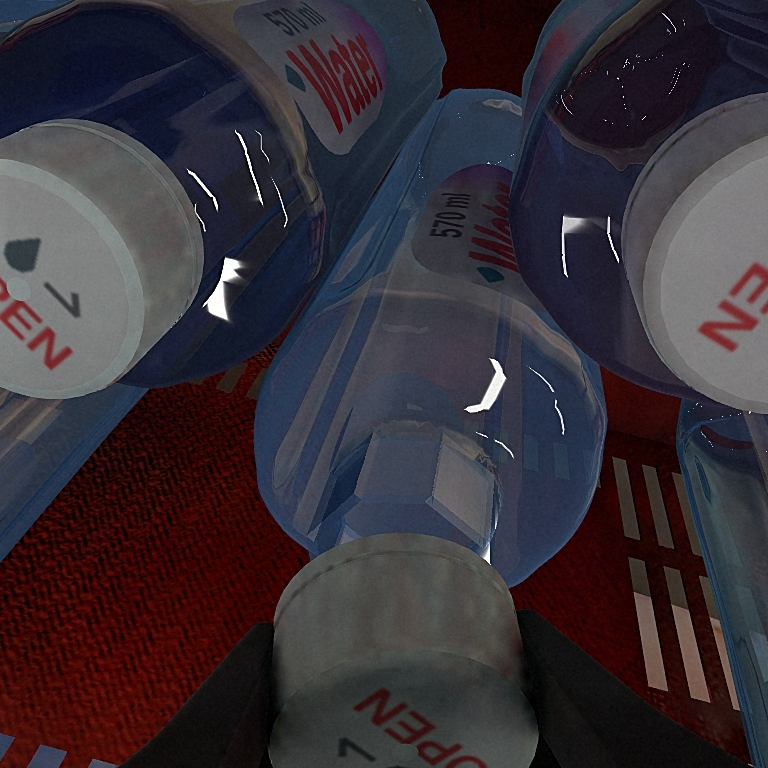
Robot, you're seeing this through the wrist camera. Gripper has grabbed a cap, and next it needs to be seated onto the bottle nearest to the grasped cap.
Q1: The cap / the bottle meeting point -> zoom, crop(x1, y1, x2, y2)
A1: crop(160, 368, 560, 768)
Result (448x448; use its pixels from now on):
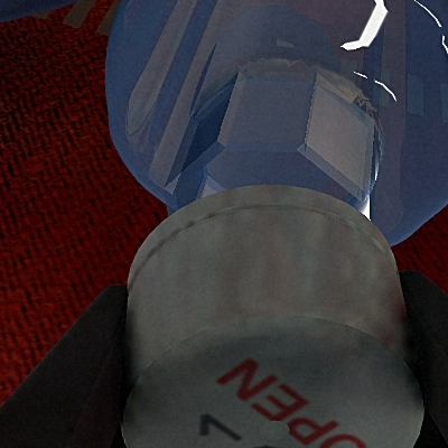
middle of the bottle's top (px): [267, 225]
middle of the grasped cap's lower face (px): [262, 289]
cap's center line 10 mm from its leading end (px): [268, 355]
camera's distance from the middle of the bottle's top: 11.8 cm
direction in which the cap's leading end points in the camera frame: [-0.05, -0.48, 0.88]
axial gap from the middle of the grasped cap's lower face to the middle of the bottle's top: 5.8 mm
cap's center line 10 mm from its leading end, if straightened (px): [250, 354]
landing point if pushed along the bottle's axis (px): [269, 255]
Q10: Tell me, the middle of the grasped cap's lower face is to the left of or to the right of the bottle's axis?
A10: right
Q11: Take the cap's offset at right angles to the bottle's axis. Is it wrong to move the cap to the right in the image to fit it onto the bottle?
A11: Yes
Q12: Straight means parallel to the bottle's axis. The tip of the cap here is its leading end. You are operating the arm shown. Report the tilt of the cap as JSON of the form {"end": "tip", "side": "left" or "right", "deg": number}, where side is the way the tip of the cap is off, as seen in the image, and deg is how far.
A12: {"end": "tip", "side": "left", "deg": 12}
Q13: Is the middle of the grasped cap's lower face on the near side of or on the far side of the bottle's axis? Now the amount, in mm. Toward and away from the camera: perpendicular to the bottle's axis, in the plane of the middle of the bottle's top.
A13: 4.7 mm to the far side
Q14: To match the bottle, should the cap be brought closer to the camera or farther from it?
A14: Closer
